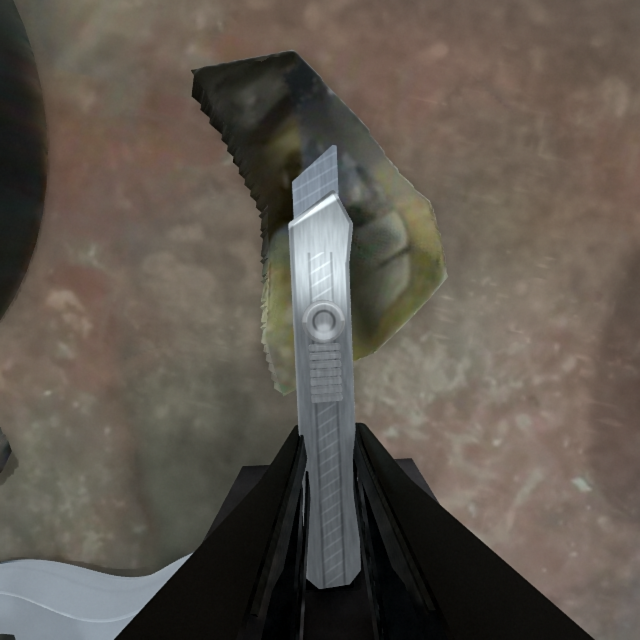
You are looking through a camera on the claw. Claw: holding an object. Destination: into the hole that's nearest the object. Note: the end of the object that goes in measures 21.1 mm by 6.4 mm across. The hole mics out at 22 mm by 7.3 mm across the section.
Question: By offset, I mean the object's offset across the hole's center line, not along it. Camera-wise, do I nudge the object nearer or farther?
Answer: farther

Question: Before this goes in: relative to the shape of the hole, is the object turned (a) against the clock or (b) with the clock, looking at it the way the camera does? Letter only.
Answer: a

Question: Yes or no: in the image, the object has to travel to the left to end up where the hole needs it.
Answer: Yes

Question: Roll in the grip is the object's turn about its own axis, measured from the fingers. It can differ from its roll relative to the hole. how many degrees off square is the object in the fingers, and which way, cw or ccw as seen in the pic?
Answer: 5° ccw

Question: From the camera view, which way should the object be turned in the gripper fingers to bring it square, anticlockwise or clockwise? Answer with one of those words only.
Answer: clockwise
